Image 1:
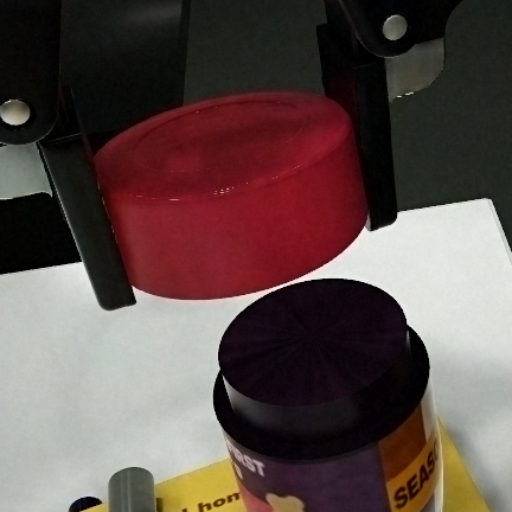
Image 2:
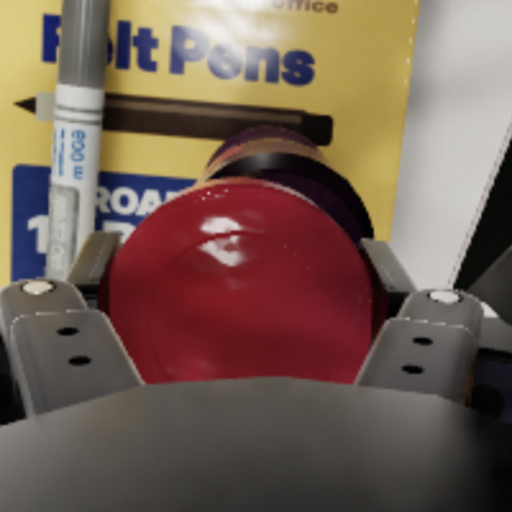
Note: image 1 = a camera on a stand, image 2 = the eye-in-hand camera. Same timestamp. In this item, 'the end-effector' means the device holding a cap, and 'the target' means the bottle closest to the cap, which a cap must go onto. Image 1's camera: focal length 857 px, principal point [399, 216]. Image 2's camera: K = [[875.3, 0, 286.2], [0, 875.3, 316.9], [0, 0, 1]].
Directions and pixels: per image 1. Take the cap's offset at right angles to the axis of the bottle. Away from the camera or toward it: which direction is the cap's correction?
Away from the camera.

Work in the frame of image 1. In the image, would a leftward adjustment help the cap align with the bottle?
No

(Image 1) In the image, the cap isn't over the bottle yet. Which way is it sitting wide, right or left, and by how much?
Left, 9 mm

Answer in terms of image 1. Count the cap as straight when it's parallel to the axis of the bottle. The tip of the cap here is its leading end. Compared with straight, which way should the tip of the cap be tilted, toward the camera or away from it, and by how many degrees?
Away from the camera, 5°

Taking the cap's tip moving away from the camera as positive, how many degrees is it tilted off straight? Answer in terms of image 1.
-5°
